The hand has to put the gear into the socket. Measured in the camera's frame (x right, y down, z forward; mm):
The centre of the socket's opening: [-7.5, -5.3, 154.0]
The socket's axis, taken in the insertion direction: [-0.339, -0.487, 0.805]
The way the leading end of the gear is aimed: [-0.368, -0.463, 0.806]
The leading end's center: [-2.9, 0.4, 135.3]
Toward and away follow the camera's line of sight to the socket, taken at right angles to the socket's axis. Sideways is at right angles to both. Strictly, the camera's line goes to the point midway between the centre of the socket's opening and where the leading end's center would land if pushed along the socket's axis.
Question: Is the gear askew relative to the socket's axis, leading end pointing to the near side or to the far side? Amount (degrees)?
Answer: 0 degrees
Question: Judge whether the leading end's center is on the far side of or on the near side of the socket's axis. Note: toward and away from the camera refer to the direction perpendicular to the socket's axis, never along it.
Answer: near side
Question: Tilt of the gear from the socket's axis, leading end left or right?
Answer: left
